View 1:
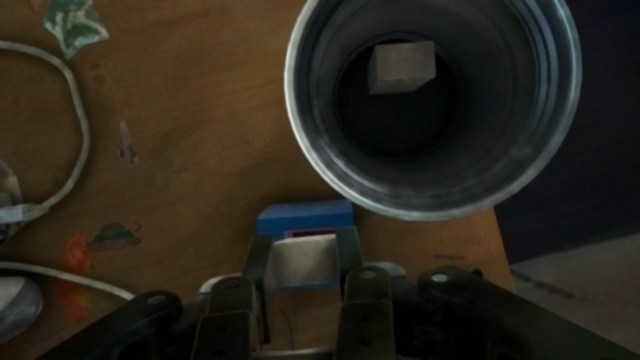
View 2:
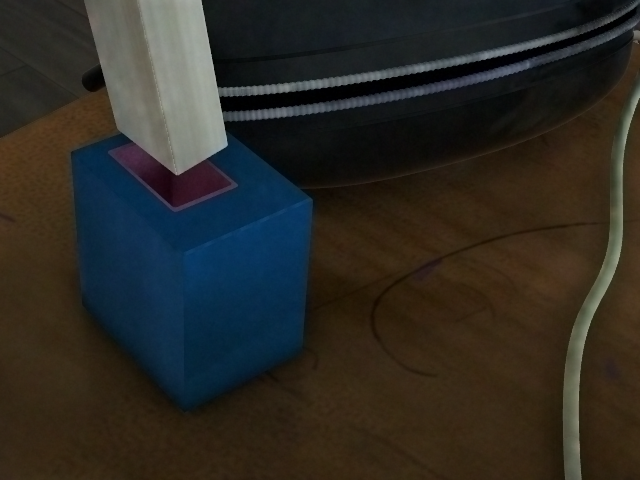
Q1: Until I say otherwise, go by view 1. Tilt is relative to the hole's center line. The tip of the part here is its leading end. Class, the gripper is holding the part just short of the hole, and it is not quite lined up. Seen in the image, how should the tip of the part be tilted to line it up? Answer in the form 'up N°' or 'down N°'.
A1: up 10°
